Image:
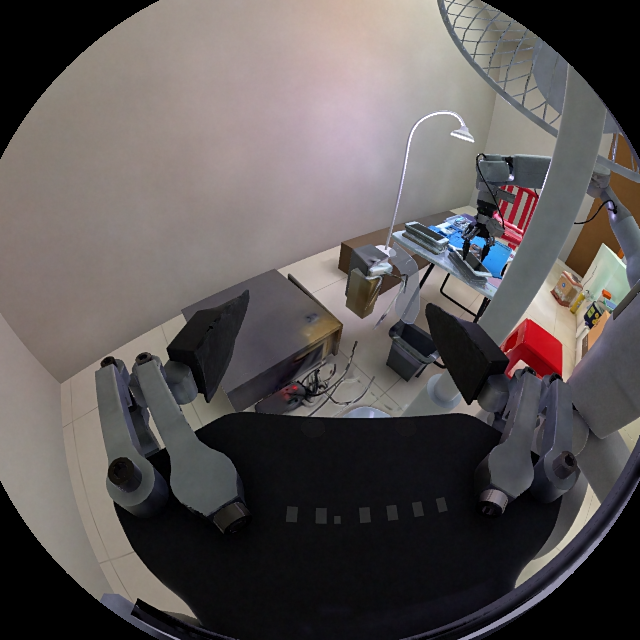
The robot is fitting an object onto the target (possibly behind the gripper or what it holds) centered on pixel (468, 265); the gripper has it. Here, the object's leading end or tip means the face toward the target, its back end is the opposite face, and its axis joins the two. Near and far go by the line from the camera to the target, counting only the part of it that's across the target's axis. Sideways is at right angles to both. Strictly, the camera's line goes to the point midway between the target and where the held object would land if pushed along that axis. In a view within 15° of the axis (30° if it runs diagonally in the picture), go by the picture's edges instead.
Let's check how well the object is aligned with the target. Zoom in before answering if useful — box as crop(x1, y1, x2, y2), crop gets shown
crop(420, 210, 520, 310)
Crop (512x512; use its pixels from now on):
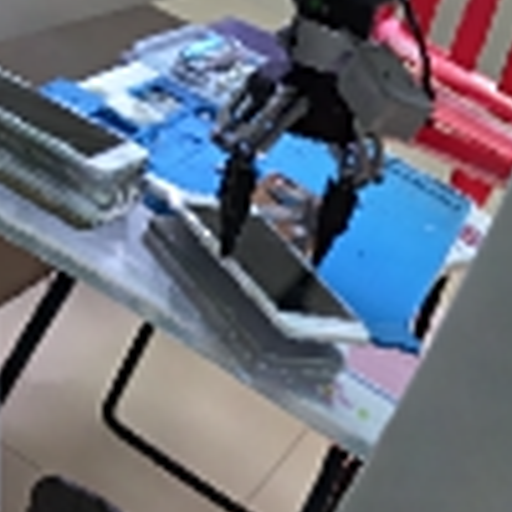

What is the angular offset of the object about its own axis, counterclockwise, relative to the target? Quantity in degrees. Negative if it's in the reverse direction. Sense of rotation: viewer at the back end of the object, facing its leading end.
0
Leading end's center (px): x=264, y=268
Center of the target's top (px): x=248, y=283
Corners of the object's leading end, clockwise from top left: x=160, y=196, x=246, y=210, x=372, y=348, x=284, y=338
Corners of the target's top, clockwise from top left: x=148, y=212, x=232, y=224, x=352, y=362, x=265, y=353
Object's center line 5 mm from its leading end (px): x=267, y=261
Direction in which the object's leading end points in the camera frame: [-0.07, 0.70, 0.71]
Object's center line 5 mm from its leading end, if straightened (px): x=267, y=261
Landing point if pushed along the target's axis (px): x=256, y=286
